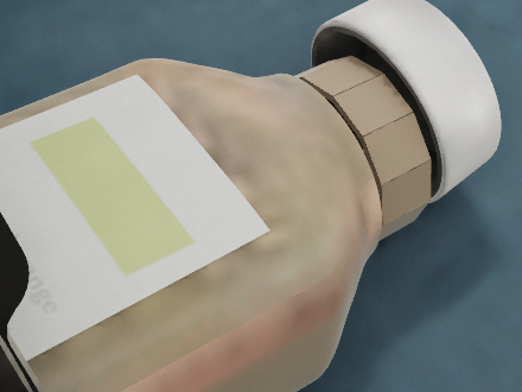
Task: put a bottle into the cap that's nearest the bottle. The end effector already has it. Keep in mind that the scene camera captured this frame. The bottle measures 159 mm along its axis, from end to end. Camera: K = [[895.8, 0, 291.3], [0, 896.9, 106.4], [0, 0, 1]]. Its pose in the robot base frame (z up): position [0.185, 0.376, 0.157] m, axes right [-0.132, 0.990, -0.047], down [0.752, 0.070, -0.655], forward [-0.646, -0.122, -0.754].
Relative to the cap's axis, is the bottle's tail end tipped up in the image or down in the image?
up
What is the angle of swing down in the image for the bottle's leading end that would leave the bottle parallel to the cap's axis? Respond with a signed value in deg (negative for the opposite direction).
-6
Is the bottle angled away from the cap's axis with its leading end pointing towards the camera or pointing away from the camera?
away
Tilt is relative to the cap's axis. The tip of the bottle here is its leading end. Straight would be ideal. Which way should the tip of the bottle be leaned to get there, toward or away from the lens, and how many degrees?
Toward the lens, 7°
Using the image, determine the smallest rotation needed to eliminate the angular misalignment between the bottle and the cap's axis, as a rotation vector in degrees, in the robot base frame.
[6, 6, 1]
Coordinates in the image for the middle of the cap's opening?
(373, 115)
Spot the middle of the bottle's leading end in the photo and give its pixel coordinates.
(370, 140)
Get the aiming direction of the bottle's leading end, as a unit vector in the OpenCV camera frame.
[0.81, -0.36, 0.46]
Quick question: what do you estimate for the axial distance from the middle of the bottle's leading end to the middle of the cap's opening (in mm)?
3.2
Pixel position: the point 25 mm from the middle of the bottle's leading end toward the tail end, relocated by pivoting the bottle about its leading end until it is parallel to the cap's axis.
(268, 206)
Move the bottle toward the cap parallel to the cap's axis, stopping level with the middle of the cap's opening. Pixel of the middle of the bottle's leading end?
(382, 132)
